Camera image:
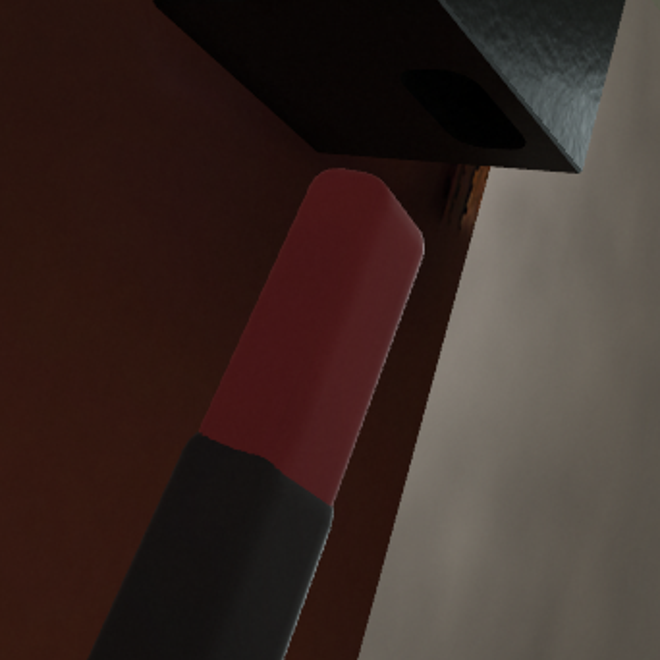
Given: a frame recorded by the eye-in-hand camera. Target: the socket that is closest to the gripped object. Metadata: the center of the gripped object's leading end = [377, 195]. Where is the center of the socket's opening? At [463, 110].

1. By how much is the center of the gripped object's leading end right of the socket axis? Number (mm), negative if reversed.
-7
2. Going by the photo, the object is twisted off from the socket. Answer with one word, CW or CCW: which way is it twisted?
CW
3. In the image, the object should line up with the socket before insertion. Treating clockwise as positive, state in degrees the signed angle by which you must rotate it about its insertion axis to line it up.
-9°
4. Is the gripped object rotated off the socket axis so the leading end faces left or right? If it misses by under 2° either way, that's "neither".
neither
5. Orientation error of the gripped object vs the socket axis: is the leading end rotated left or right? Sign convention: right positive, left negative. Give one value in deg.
1
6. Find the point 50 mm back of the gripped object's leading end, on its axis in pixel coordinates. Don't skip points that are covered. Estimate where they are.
[216, 605]
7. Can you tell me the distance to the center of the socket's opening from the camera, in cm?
13.9 cm
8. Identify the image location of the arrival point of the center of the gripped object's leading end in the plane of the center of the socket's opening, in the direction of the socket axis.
[415, 93]
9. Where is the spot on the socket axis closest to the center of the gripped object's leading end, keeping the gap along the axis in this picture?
[428, 214]
